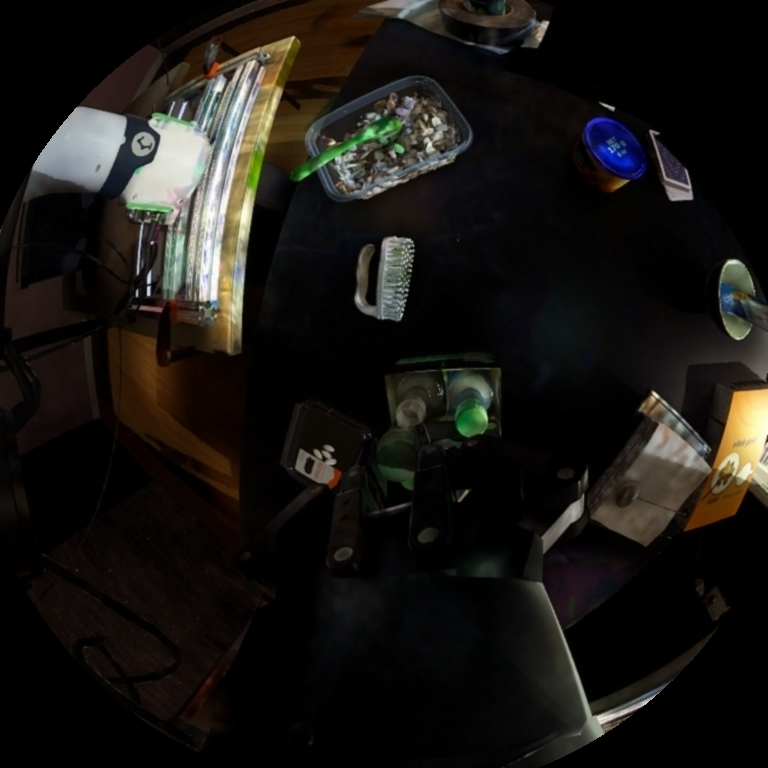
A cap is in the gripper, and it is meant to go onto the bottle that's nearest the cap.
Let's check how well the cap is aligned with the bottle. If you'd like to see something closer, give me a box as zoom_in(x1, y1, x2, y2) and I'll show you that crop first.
zoom_in(330, 360, 460, 490)
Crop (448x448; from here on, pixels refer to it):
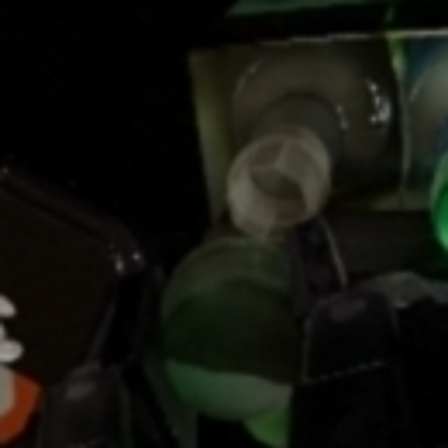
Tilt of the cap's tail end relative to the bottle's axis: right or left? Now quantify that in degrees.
Right, 10 degrees
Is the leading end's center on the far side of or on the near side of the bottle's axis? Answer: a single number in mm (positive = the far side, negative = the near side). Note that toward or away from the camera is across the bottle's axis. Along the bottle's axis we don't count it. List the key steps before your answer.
Leading end at (237, 303), bottle at (269, 203)
Gap along the axis ≈ 57.6 mm
Pushed straight on, it lands at (291, 178)
Its miss has a component of 32.0 px to the near side
Scale that way ≈ 3.98 px/mm
Offset = 32.0 / 3.98 = 8.0 mm
So: -8.0
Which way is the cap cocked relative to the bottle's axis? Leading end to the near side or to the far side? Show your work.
Leading end at (237, 303)
20 mm back along its center line: (237, 355)
If it were straight, that would be at (209, 364)
The difference has a component of 17.9 px to the near side
At about 5.21 px/mm, that's 17.9 / 5.21 = 3.4 mm
Its tail end leans asin(3.4 / 20) = 10° that way, so its leading end points to the far side
So: Far side
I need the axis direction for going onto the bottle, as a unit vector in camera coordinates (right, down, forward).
[0.26, -0.29, 0.92]
